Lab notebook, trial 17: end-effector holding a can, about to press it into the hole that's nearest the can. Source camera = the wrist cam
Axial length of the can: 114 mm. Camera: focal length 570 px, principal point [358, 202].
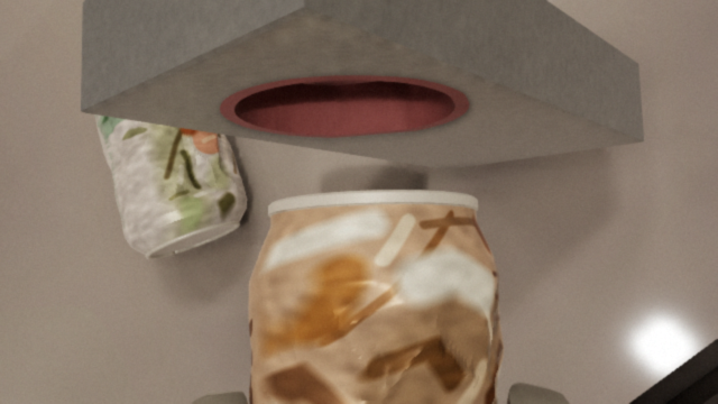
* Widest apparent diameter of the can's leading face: 209 px
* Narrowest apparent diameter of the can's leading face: 23 px
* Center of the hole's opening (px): [345, 112]
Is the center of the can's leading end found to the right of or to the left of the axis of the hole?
Right
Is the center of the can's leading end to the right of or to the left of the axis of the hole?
Right
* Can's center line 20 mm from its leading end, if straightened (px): [374, 279]
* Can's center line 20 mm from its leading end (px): [374, 279]
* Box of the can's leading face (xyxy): [268, 189, 477, 213]
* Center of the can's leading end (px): [372, 203]
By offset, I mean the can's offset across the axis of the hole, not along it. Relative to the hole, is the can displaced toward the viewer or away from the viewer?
Toward the viewer
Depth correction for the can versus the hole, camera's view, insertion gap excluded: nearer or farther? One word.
farther
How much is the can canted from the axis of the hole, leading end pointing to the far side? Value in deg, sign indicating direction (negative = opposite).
1
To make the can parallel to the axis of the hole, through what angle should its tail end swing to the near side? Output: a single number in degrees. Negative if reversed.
-1
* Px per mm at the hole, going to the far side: 0.8
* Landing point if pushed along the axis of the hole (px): [369, 97]
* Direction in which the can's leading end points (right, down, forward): [-0.03, -0.99, 0.11]
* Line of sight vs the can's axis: 84°
